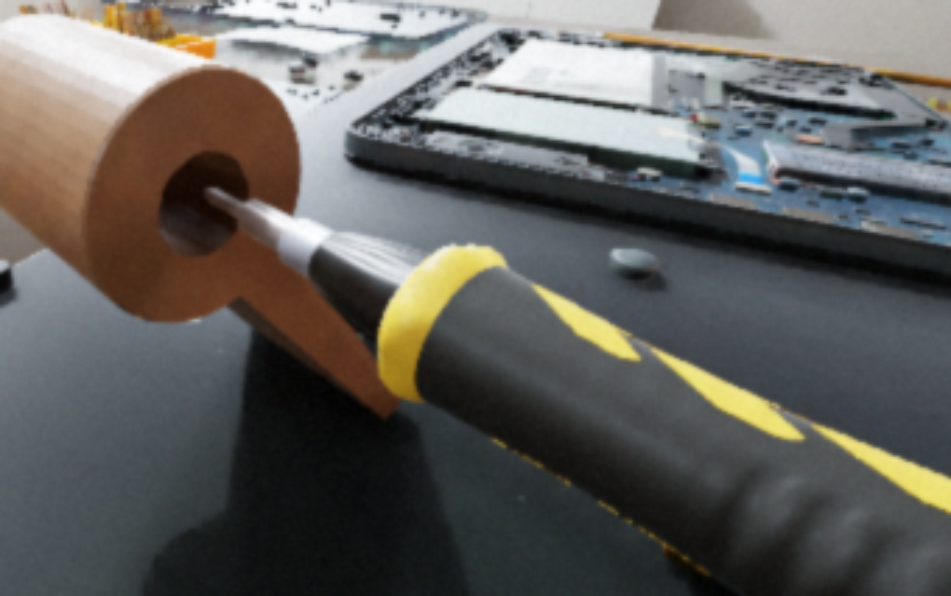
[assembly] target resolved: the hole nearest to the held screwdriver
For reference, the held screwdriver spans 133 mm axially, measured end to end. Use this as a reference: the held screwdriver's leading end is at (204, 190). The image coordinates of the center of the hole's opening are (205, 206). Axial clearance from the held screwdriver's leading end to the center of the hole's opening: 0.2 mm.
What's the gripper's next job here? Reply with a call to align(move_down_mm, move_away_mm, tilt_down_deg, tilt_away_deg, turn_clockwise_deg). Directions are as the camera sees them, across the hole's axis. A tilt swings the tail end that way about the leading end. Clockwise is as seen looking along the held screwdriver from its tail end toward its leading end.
align(1.6, 1.4, -1, 0, 0)
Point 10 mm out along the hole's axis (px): (256, 234)
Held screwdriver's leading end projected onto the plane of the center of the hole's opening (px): (203, 189)
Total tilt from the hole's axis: 1.0°
